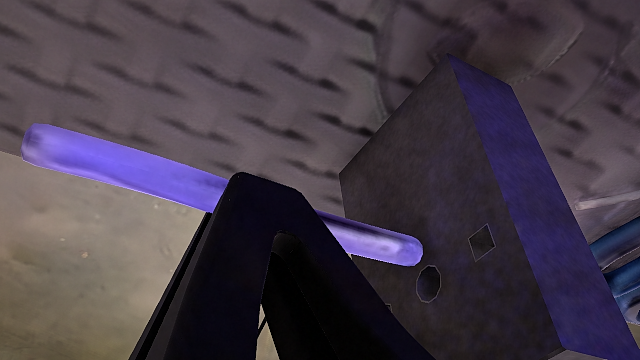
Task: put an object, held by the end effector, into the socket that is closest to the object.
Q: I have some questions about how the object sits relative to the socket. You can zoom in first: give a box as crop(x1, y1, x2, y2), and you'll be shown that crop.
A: crop(280, 160, 480, 360)
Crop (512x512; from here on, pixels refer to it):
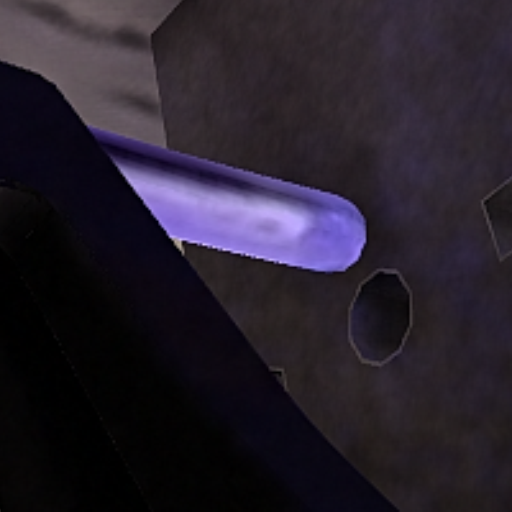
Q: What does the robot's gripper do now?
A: Swing the object's rear end 4 degrees away from the camera, pivoting on its leading end. Move the object 5.7 mm down in the image and 0.6 mm away from the camera. Then push it straight in.
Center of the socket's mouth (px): [379, 316]
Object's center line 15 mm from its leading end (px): [215, 201]
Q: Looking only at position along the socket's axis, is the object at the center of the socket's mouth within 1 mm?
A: No
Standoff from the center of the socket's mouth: 6.1 mm
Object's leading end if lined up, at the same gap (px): [326, 301]
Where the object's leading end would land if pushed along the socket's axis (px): [400, 255]
